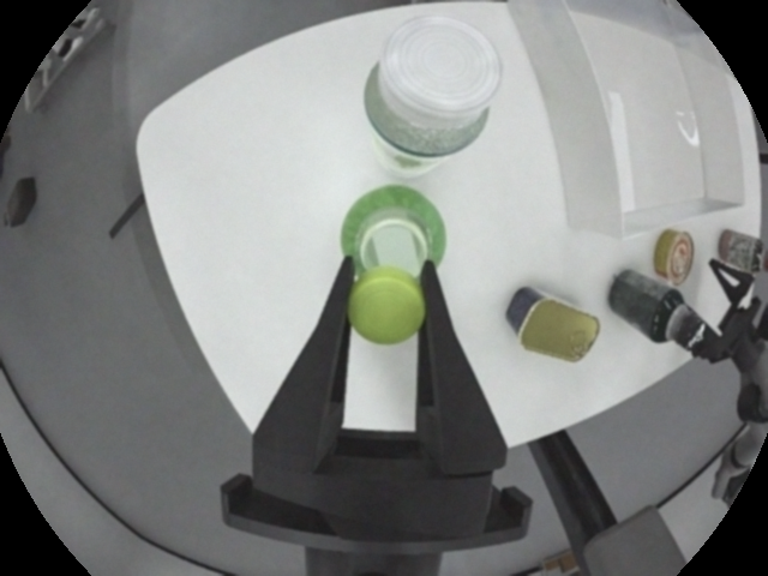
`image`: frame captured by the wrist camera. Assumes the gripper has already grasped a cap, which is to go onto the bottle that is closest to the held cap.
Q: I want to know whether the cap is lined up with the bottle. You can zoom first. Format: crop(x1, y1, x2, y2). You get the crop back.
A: crop(270, 180, 480, 390)
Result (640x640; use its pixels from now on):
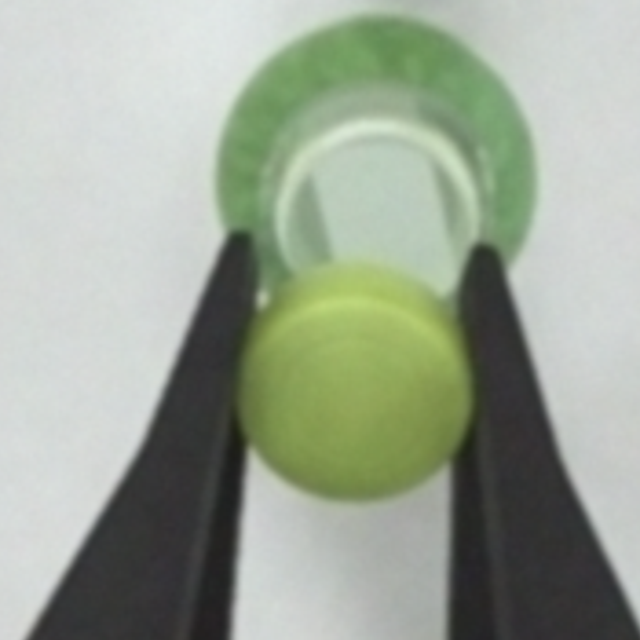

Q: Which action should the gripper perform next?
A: Shift the cap 3.4 mm right and 16.3 mm closer to the camera. Then guide it straight on.

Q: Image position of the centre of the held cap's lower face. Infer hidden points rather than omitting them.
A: (355, 368)

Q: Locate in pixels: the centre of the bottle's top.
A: (377, 236)

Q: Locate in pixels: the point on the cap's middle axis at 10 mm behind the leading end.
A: (353, 399)

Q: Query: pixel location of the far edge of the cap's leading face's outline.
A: (358, 466)

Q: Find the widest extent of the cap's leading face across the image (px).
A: 224

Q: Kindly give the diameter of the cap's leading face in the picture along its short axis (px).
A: 206

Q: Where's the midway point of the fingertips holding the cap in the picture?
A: (361, 251)

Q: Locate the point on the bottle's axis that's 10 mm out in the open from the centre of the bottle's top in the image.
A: (379, 254)

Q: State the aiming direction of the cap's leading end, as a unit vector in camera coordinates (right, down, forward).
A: [0.03, -0.34, 0.94]

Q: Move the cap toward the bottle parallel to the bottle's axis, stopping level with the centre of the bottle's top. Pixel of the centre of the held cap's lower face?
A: (355, 348)

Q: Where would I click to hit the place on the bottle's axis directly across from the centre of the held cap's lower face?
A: (378, 249)
